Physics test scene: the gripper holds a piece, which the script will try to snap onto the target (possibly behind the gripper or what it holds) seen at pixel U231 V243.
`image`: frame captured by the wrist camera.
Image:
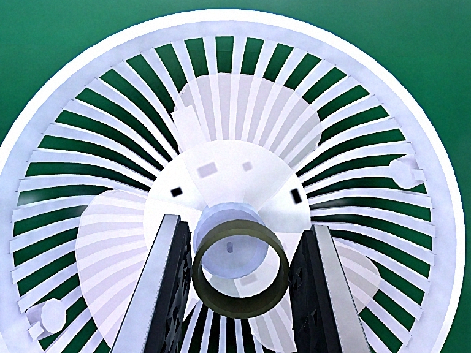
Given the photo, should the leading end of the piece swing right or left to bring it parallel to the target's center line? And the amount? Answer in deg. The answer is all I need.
left, 4.0 degrees
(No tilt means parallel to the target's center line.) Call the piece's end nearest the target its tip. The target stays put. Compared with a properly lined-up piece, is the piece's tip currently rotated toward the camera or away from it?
The tip is rotated 6.3° toward the camera.
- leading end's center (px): [240, 262]
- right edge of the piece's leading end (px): [285, 257]
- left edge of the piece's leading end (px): [195, 267]
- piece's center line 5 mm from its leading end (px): [240, 270]
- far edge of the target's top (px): [236, 279]
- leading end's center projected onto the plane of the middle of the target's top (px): [237, 242]
